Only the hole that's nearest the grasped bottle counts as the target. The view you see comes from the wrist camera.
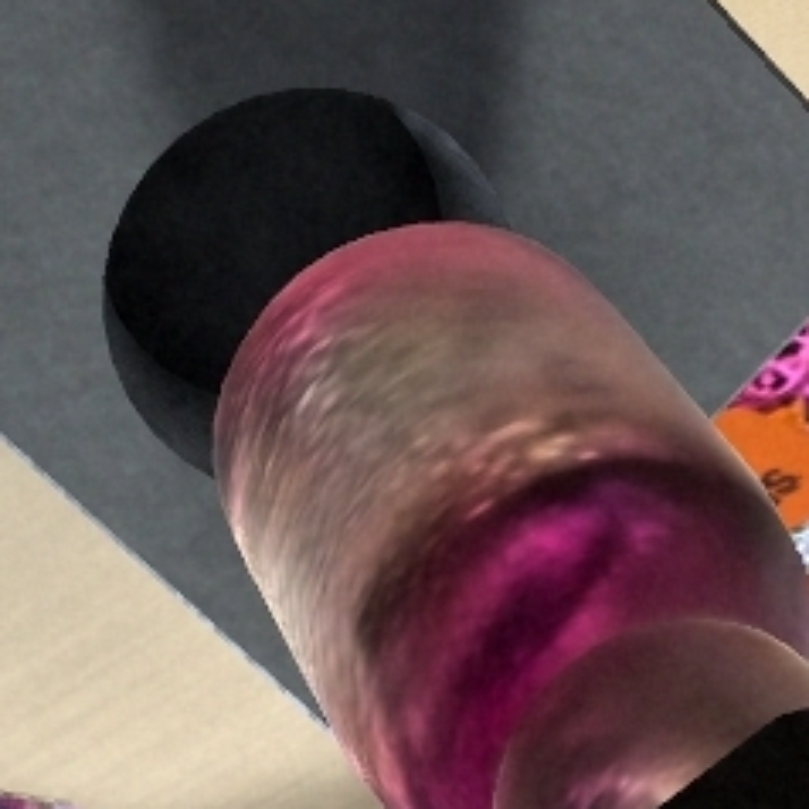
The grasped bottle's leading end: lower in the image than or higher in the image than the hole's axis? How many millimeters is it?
Lower, 6.2 mm

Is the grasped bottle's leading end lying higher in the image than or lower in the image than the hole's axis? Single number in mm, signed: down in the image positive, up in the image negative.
6.2

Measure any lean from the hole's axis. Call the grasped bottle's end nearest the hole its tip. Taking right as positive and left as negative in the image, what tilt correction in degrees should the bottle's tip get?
6.9°

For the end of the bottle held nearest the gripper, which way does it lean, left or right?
right

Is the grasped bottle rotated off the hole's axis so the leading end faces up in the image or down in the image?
Up

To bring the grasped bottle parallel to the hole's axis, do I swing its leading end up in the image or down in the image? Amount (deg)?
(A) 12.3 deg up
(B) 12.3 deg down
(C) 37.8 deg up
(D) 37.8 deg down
B
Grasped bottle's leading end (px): (412, 402)
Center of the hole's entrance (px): (315, 296)
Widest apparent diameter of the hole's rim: 420 px
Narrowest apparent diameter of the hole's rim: 406 px
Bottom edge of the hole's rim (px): (318, 500)
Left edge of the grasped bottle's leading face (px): (215, 423)
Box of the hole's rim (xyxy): [103, 88, 519, 498]
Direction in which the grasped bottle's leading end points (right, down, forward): [-0.33, -0.32, 0.89]
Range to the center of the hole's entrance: 17.2 cm
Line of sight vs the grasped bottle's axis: 29.8 deg

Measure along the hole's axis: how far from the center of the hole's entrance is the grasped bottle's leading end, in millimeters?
Unclear when looking along the axis: probably 0 to 18 mm. A side view would settle it.
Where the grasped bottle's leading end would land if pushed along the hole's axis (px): (384, 365)
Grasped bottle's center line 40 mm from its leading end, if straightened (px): (521, 551)
